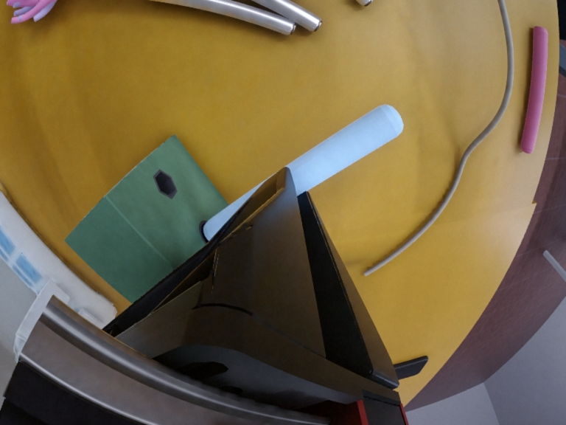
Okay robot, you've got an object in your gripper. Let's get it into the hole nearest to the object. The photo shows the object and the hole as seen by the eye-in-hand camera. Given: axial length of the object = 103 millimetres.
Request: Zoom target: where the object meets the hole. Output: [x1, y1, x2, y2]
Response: [160, 200, 260, 300]
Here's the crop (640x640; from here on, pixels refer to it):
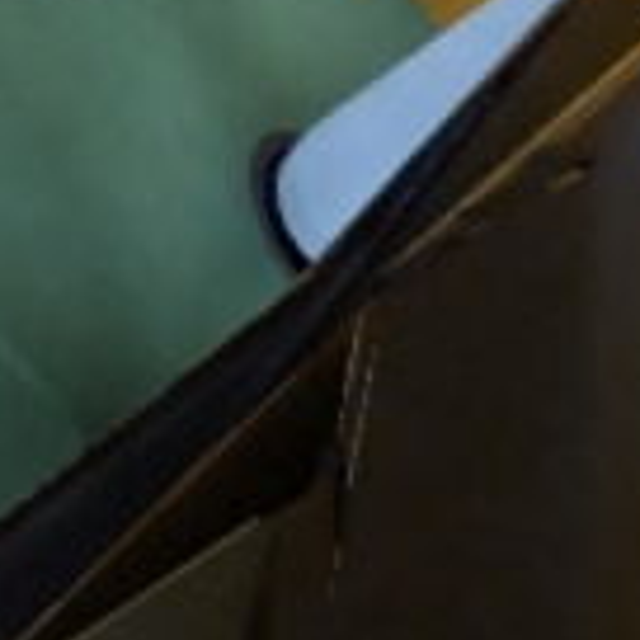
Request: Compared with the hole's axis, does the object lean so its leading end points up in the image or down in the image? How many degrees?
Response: 4 deg down
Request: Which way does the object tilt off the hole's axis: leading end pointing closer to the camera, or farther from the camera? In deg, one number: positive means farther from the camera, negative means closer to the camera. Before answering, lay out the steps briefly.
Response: If it were straight, the object would be seen about 59° from end-on
It's seen about 50° from end-on
Its back end leans 59 - 50 = 9° closer to the camera, so its leading end points farther from the camera
Answer: 9
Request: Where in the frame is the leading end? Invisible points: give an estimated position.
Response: (329, 218)
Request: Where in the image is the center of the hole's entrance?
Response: (319, 225)
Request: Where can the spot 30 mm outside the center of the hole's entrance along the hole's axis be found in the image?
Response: (620, 65)
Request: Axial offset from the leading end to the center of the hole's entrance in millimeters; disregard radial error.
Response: 2.4 mm
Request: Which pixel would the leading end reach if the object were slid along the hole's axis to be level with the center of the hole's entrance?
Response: (308, 229)
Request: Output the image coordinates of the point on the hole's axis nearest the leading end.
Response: (341, 214)
